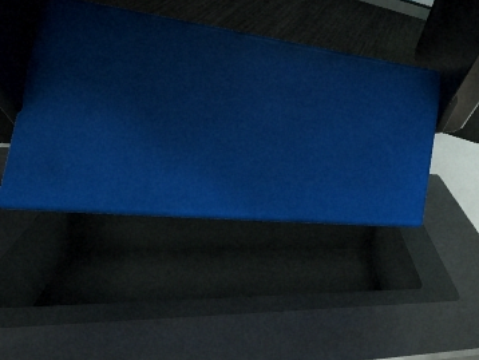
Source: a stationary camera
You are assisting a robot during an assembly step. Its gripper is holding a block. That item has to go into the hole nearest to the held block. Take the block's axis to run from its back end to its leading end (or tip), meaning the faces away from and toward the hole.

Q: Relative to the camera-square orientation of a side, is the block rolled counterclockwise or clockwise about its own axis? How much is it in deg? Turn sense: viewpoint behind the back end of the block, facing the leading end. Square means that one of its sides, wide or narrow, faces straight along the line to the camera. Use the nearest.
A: Counterclockwise, 2°

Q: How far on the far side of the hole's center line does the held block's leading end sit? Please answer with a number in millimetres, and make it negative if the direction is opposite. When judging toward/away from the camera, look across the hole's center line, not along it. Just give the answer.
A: -0.5

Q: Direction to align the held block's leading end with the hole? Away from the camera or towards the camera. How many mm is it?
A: Away, 0.5 mm

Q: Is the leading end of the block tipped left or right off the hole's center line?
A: Left

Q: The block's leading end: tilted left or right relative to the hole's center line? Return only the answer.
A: Left

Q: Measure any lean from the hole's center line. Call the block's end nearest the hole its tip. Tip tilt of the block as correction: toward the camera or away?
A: As correction, the tip should be tilted 20° away from the camera.

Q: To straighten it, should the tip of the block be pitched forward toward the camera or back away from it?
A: The tip should be pitched back away from the camera.
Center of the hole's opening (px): [241, 230]
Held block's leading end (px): [246, 201]
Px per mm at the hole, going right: 5.8
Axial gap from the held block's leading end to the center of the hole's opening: 6.6 mm
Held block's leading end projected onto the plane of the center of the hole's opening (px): [241, 232]
